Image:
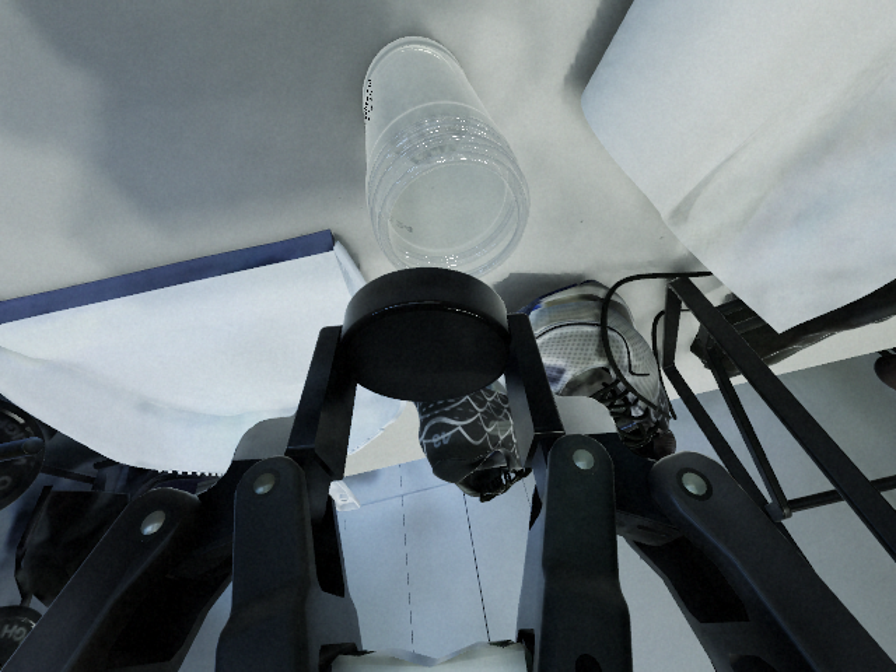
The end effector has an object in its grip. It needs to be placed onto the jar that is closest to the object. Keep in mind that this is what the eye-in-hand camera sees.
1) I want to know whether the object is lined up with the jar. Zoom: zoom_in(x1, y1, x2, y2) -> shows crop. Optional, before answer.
zoom_in(210, 0, 600, 390)
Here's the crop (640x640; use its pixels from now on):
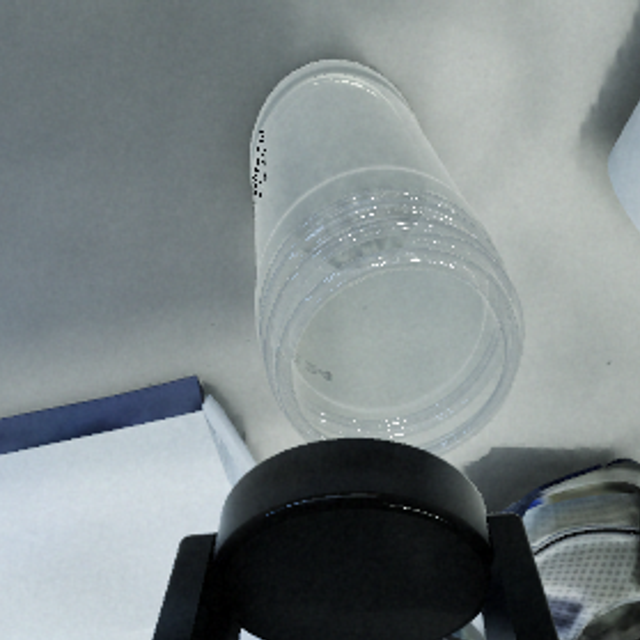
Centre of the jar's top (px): (401, 380)
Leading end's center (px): (355, 538)
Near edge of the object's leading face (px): (325, 438)
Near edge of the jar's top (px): (382, 252)
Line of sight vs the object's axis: 50.6°
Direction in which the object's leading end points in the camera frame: [-0.05, -0.79, 0.62]
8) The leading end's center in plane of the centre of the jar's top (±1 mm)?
No
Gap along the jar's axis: 13.3 mm
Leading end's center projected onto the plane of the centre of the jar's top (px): (347, 488)
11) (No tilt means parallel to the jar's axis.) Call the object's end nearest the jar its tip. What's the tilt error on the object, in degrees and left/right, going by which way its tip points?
6.6° right
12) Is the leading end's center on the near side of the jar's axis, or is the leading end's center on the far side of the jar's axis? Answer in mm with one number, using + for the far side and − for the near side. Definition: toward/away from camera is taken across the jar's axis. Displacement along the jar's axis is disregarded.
22.8
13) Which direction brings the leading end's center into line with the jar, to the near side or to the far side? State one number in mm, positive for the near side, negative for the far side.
22.8
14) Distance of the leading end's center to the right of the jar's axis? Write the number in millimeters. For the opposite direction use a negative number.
-14.2
